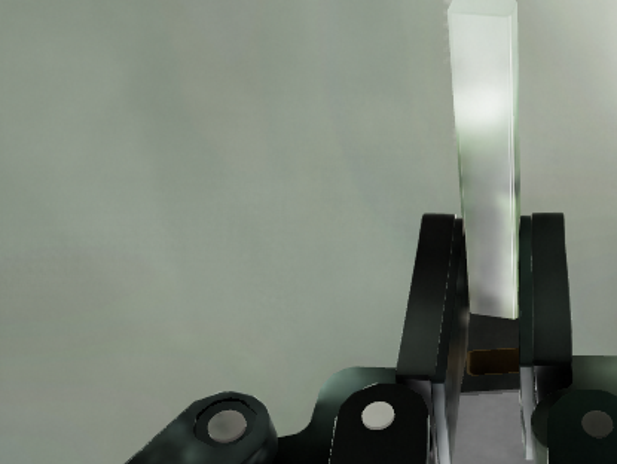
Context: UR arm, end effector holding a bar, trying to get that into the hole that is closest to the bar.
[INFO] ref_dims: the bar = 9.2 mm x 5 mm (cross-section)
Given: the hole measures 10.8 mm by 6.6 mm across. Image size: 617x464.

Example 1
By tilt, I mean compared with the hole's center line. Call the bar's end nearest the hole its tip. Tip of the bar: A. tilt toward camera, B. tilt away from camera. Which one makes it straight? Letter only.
A
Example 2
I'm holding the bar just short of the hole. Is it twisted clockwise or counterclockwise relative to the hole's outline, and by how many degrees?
Clockwise, 15 degrees.
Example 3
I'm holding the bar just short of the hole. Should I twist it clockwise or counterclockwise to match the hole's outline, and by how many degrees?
Counterclockwise, 15 degrees.
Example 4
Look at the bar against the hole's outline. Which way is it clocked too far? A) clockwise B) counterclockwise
A
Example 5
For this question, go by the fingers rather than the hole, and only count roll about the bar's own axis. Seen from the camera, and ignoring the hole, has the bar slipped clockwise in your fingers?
Yes
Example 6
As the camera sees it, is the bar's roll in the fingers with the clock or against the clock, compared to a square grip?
with the clock
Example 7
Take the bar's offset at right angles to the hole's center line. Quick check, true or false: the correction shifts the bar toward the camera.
True
